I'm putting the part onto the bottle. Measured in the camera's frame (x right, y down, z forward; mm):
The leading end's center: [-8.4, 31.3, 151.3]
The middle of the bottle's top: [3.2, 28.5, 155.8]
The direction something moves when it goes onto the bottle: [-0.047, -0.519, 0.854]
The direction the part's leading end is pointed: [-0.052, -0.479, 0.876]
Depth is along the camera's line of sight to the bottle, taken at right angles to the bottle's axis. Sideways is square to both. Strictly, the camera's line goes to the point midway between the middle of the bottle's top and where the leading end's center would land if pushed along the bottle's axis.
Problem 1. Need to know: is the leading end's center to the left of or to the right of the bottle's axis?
Left

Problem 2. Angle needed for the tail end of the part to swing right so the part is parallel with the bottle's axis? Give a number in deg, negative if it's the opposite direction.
0

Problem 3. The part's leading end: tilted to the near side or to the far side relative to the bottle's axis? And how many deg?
Far side, 3°
